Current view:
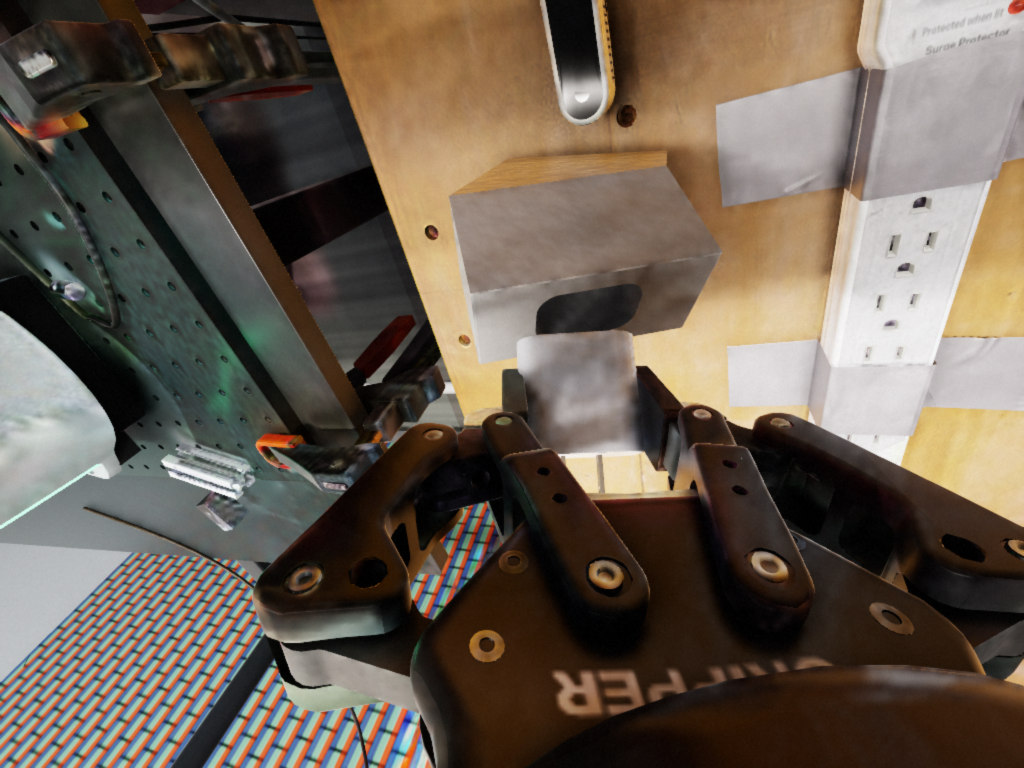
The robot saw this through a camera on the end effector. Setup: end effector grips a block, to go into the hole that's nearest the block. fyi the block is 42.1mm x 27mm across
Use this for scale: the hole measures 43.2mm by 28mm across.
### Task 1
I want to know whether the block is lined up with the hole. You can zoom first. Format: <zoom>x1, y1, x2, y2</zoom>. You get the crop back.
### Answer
<zoom>400, 190, 730, 520</zoom>
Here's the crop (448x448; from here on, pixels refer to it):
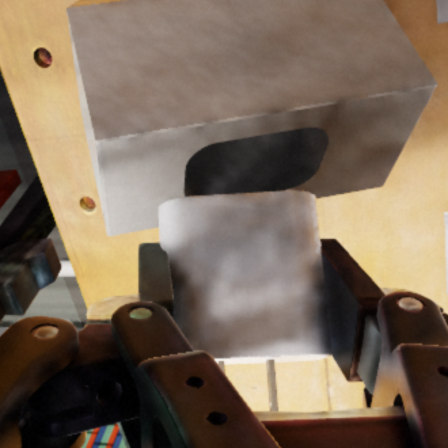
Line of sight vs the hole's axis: 55 deg
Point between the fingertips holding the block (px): (233, 269)

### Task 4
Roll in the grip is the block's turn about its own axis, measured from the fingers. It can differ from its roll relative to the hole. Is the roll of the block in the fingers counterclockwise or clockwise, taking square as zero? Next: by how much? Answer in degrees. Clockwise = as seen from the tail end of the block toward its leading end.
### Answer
6 deg counterclockwise

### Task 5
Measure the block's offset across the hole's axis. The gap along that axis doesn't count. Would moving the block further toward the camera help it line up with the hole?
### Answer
No
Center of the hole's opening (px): (255, 167)

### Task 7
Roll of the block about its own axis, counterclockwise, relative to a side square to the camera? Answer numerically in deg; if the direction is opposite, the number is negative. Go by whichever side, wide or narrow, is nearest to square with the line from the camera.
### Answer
-4
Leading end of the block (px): (235, 209)

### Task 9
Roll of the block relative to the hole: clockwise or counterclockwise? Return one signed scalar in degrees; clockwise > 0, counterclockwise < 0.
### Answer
-6

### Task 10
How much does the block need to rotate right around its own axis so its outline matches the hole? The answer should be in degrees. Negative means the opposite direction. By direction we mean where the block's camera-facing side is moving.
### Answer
+6

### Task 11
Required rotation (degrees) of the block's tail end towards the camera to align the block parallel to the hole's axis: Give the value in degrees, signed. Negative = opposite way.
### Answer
+14
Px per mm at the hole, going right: 3.4
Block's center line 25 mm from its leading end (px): (241, 298)
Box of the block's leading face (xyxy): [158, 190, 316, 225]

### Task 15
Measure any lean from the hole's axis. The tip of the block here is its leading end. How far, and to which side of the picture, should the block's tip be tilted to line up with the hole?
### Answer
15° to the left

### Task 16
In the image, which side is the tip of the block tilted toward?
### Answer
Right
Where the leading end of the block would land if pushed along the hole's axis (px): (219, 166)
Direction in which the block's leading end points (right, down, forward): [-0.03, -0.97, 0.22]
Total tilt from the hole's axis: 20 deg
